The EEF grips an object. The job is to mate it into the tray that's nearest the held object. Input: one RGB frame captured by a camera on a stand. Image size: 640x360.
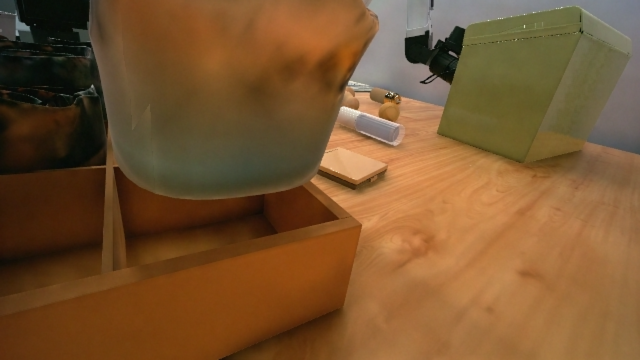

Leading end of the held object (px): (220,133)
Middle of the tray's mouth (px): (219,191)
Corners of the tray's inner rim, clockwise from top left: (112,165), (267,154), (340,220), (111,273)
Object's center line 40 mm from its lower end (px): (230,35)
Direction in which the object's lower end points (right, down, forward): [-0.29, 0.75, 0.60]
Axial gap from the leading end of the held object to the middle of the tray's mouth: 28 mm
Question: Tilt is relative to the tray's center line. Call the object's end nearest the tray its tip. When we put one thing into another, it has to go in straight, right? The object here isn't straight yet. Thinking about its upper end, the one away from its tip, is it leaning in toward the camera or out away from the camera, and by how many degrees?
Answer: In toward the camera, 16 degrees.
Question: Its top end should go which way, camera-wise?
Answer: Away from the camera.
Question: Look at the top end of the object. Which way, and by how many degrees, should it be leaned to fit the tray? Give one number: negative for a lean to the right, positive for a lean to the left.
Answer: +5°
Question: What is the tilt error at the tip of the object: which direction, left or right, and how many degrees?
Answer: Left, 5°
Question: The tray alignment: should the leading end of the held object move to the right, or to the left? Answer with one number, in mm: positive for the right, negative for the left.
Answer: 0
